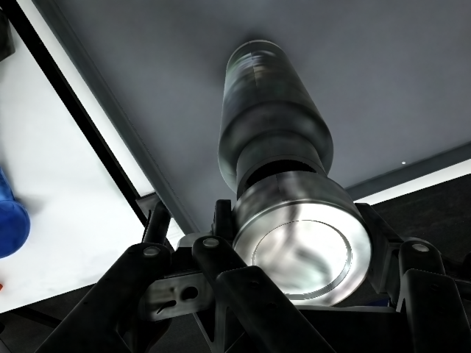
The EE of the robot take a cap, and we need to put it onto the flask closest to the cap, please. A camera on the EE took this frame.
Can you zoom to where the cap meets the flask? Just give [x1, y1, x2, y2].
[160, 80, 390, 310]
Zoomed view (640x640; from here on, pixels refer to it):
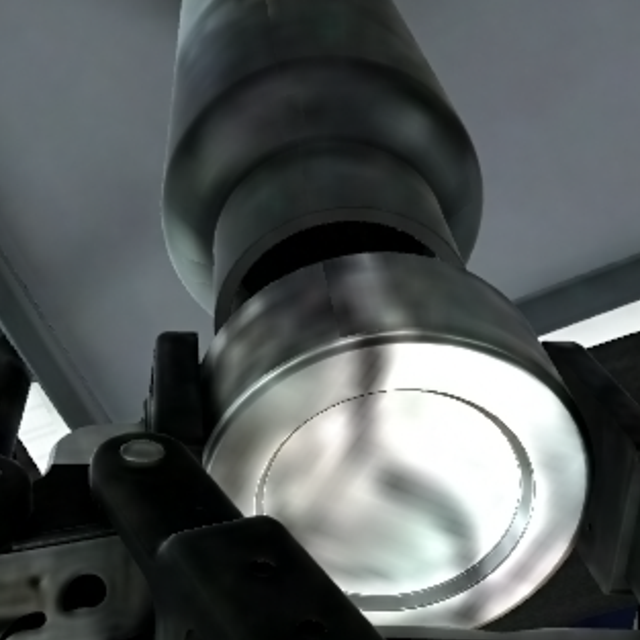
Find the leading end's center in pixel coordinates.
(368, 410)
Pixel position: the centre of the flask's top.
(344, 324)
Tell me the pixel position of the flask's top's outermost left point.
(216, 350)
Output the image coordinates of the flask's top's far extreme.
(366, 426)
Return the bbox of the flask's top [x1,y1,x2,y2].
[214, 205, 476, 428]
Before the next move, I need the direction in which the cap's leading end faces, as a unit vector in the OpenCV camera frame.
[-0.02, -0.44, 0.90]
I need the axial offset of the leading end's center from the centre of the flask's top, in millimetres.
30
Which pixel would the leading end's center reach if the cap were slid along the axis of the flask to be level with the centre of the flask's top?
(346, 311)
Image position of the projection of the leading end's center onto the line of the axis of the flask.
(365, 423)
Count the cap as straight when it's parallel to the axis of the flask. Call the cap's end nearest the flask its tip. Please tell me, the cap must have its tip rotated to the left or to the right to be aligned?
To the right.
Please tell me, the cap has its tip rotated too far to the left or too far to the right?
Too far to the left.
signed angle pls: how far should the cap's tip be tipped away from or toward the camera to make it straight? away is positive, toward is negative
-2.3°
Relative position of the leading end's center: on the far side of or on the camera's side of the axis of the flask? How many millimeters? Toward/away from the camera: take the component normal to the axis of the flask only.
3 mm to the camera's side
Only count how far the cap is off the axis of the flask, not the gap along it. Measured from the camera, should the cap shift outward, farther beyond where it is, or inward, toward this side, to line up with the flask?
Outward
